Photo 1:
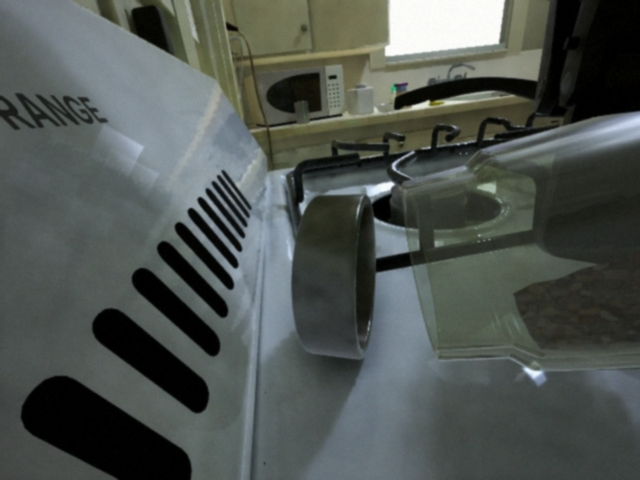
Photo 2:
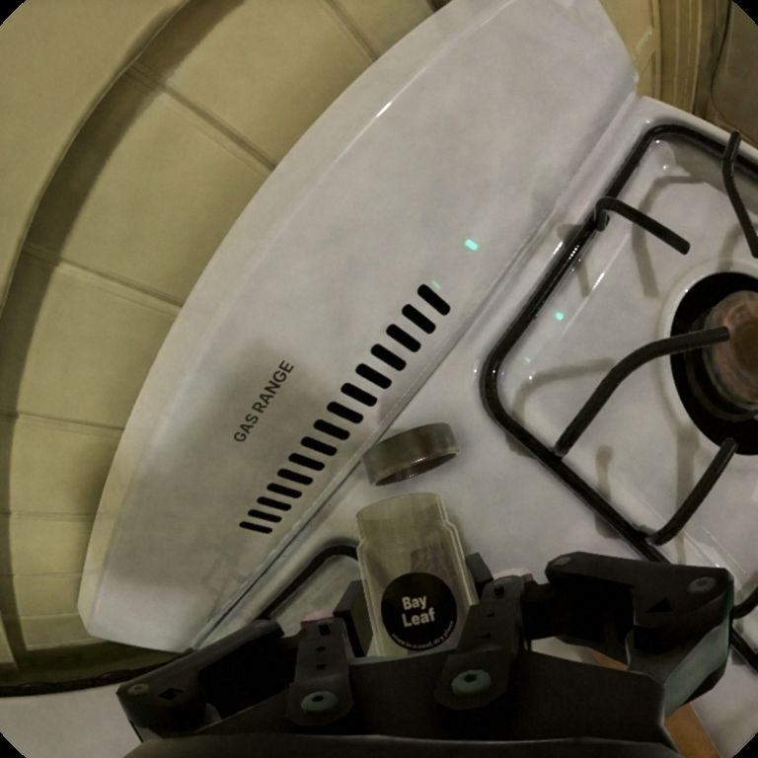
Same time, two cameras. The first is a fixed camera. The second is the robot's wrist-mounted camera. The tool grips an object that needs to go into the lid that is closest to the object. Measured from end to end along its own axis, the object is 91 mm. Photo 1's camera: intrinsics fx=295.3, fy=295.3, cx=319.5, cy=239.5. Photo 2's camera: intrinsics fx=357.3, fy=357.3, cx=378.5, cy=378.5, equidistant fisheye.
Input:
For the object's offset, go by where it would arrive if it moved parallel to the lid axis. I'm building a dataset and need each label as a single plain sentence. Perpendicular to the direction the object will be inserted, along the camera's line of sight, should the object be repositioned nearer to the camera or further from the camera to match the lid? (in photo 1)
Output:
It should be repositioned further from the camera.
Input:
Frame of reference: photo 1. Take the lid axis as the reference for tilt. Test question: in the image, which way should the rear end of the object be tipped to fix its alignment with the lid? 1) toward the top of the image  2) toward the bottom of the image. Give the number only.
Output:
2
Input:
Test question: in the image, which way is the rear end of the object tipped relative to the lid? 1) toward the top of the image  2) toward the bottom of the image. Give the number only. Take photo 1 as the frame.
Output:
1
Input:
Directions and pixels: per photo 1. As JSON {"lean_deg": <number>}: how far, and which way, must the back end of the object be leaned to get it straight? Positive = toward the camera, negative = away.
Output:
{"lean_deg": -7}
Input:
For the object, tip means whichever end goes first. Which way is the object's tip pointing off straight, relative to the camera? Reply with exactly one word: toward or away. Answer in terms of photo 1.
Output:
away
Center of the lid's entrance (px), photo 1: (367, 274)
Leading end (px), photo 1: (421, 267)
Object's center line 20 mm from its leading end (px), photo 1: (528, 250)
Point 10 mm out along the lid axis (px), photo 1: (405, 276)
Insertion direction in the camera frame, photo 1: [-0.96, -0.01, 0.28]
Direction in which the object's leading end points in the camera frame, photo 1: [-0.91, 0.20, 0.37]
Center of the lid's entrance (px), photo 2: (415, 470)
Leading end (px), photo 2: (398, 507)
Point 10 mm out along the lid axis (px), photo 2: (423, 491)
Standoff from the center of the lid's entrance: 13.3 mm
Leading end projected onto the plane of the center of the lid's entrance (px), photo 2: (388, 479)
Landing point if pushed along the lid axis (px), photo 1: (360, 265)
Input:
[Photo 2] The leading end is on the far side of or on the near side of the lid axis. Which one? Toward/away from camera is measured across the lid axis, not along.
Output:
Near side
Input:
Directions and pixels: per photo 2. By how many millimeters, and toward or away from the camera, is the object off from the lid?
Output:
3.8 mm toward the camera.
